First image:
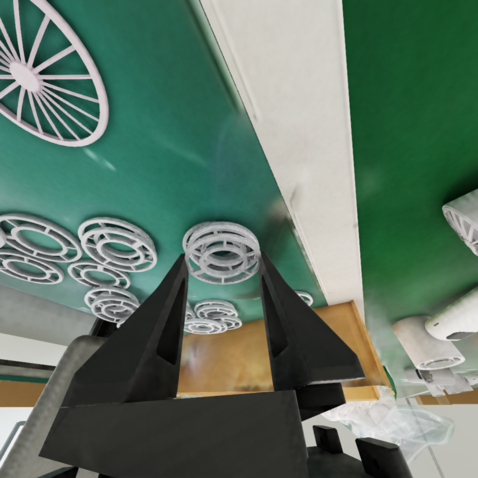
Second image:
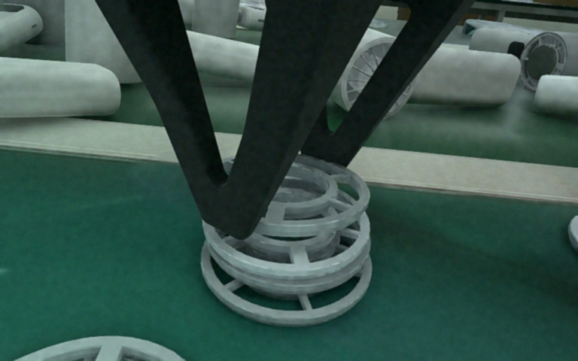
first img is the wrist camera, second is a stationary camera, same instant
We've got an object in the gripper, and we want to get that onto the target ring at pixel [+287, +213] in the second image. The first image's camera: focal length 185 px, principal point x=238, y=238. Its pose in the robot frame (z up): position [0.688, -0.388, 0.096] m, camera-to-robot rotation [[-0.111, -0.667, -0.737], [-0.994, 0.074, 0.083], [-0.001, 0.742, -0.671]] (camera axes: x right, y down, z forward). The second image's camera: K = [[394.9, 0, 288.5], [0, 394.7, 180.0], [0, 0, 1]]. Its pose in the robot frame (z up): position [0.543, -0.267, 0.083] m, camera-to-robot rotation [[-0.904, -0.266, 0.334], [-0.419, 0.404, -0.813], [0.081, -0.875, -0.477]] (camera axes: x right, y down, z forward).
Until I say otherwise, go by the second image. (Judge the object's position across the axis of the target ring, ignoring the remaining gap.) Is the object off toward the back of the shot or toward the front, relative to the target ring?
Toward the back
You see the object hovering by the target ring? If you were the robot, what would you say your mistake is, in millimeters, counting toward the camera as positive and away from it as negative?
-1 mm
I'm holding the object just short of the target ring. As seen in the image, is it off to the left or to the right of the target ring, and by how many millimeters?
To the left, 2 mm
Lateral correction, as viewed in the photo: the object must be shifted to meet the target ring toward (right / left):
Right
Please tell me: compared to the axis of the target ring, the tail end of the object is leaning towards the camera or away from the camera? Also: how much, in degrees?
away, 4°
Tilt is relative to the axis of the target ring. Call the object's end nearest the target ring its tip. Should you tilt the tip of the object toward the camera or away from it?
away
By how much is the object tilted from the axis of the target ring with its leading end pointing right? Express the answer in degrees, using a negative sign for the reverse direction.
+1
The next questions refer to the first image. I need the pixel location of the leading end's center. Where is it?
x=223, y=259
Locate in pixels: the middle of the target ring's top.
x=223, y=254
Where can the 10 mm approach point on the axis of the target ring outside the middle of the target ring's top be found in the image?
x=223, y=265
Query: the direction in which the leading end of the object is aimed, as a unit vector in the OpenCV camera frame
[-0.06, -0.71, 0.70]
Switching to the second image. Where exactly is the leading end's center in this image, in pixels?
x=283, y=194
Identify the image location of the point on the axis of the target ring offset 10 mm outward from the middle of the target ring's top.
x=289, y=185
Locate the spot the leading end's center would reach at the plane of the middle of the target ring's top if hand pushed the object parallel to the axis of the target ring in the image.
x=281, y=210
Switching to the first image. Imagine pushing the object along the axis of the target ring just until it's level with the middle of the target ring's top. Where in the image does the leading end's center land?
x=224, y=252
